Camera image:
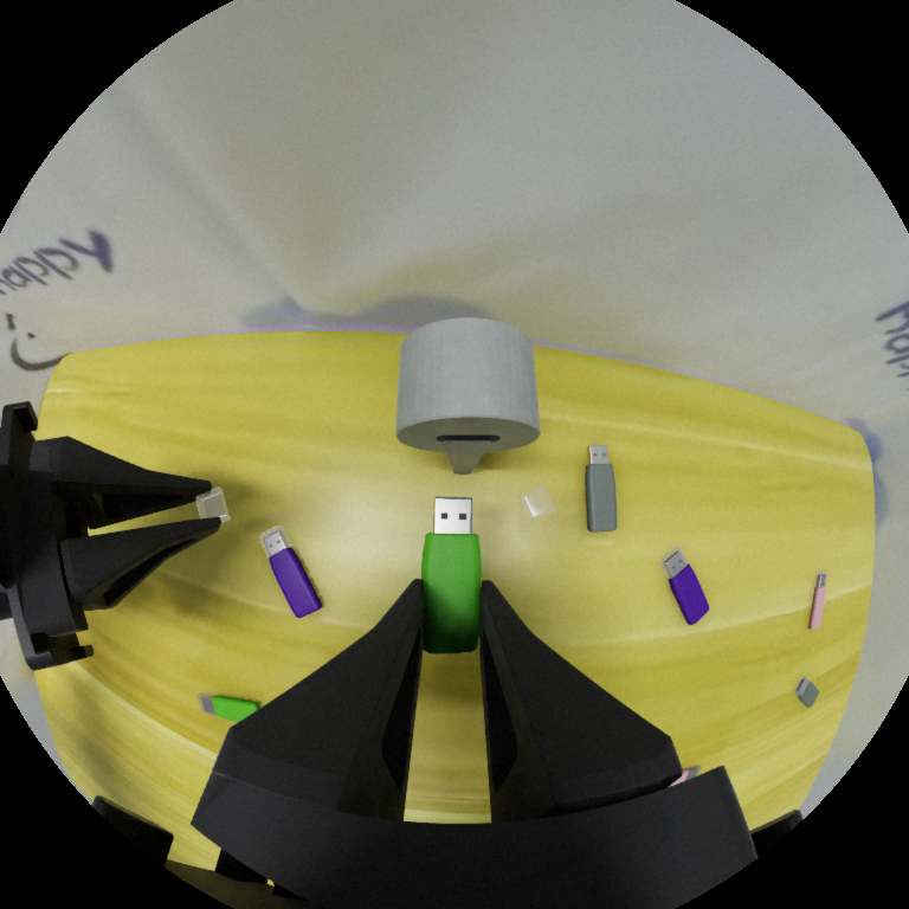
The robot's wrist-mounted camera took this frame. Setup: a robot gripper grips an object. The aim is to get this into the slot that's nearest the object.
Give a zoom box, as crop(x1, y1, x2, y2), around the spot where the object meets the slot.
crop(280, 360, 580, 660)
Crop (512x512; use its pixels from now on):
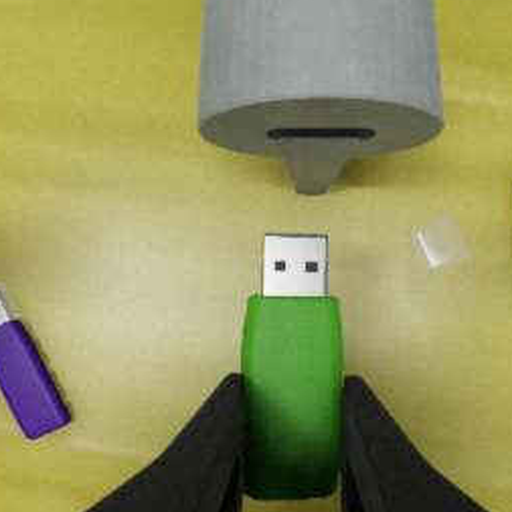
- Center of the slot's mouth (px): (320, 134)
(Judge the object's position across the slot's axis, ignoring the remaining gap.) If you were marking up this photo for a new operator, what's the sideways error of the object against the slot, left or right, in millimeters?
Left, 5 mm
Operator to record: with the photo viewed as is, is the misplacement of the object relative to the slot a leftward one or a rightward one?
Leftward
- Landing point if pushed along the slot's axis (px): (294, 134)
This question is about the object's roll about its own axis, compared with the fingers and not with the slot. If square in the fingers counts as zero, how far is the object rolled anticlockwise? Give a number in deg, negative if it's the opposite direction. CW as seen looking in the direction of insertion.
-8
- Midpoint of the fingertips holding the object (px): (293, 399)
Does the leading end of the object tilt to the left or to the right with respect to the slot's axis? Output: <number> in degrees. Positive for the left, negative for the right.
-1
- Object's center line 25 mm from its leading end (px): (291, 367)
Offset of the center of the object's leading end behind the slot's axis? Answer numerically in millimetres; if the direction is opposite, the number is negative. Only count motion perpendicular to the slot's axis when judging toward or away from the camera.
0
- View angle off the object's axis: 85°
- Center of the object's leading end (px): (294, 234)
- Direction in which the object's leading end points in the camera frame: [0.02, -0.98, 0.21]
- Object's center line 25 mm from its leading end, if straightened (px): (295, 367)
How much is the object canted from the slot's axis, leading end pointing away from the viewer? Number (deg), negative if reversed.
0
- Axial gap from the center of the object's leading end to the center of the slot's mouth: 19 mm
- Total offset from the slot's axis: 5 mm
